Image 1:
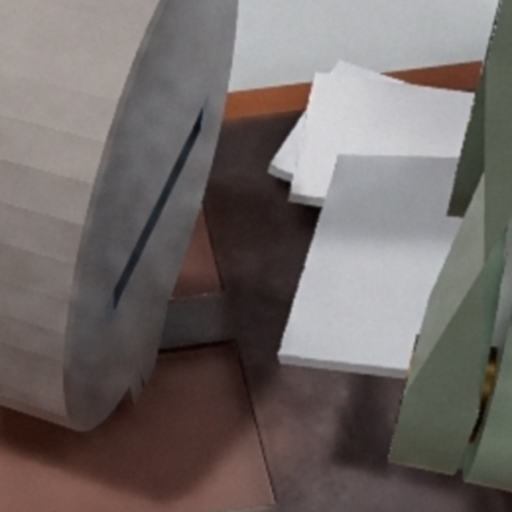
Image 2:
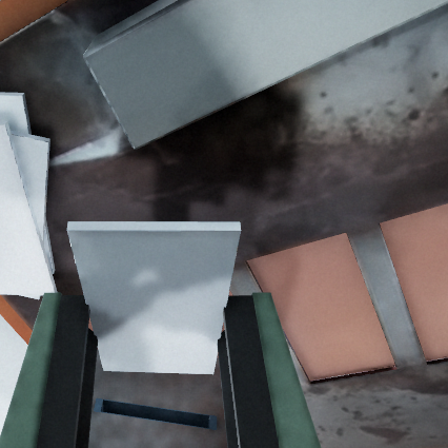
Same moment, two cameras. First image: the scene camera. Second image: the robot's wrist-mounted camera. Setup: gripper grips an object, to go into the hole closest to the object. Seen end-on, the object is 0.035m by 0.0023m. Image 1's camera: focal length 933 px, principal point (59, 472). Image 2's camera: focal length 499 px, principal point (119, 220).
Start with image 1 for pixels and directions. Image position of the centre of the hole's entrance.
(160, 204)

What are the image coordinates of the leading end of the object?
(310, 254)

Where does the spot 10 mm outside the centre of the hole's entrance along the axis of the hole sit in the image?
(226, 223)

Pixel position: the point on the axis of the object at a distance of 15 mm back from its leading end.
(421, 262)

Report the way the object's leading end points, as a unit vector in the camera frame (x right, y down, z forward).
[-0.89, -0.17, 0.43]

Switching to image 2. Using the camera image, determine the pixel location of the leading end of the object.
(158, 369)

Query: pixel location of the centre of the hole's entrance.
(154, 413)

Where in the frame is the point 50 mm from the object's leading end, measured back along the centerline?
(154, 289)

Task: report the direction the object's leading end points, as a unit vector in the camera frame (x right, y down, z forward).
[0.07, 0.62, 0.78]

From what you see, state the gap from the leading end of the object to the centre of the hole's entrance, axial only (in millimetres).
22.6 mm

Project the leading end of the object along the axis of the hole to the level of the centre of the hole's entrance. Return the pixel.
(155, 409)

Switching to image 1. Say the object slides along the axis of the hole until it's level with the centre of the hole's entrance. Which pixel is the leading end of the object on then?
(159, 212)

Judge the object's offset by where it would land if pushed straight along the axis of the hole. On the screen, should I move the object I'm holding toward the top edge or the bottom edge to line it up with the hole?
top

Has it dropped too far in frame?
Yes

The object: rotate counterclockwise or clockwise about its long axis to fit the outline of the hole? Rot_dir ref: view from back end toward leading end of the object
Clockwise

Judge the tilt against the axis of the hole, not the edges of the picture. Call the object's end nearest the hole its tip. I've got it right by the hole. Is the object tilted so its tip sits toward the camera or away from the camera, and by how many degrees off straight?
Tip away from the camera, 10.1°

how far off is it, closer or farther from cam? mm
farther, 1.3 mm

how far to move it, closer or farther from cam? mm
closer, 1.3 mm
